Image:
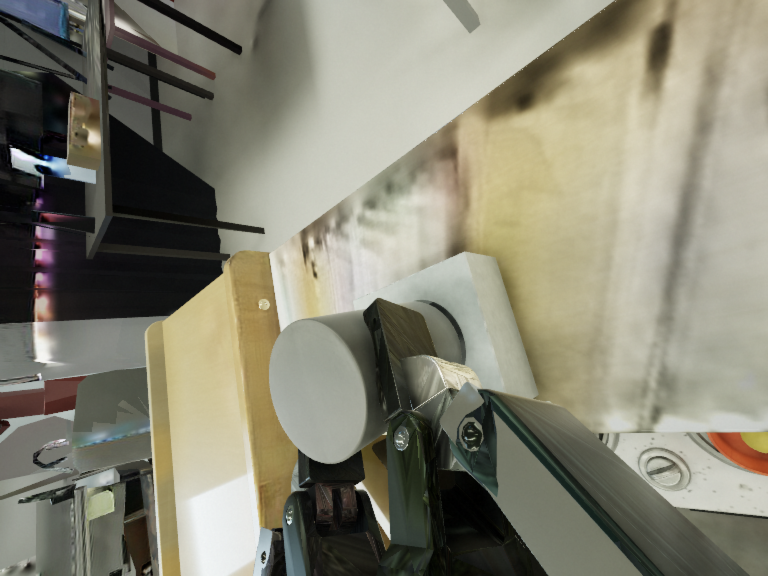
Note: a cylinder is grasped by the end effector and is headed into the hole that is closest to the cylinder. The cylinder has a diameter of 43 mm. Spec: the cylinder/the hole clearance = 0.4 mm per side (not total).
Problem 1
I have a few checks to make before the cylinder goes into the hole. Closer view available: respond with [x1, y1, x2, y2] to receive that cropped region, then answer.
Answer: [210, 240, 470, 500]
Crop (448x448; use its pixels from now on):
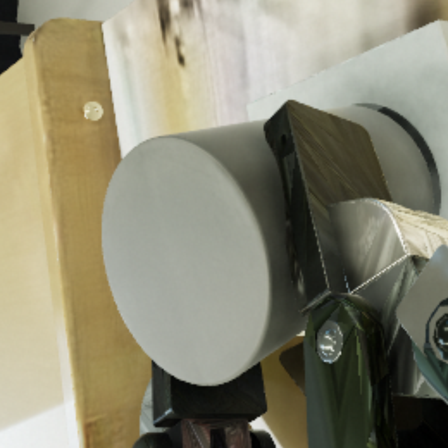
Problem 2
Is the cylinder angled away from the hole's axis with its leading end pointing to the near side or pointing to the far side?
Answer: far side
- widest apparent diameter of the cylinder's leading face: 169 px
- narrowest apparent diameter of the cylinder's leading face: 138 px
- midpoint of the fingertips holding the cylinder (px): (251, 183)
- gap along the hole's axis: 3.8 mm
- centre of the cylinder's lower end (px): (356, 187)
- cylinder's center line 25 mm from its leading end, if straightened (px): (291, 201)
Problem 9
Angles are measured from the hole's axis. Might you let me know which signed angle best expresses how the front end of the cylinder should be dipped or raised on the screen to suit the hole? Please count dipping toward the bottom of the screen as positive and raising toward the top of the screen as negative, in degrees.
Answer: +5°
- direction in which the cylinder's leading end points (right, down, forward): [0.59, -0.05, 0.80]
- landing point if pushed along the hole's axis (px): (364, 185)
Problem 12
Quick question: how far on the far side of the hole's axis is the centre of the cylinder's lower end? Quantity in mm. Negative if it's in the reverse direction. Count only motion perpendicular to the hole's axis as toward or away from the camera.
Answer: 0.4
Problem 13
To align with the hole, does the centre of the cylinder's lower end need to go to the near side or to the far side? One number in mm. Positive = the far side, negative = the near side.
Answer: -0.4
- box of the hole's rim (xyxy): [304, 103, 440, 269]
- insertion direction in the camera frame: [0.67, 0.01, 0.74]
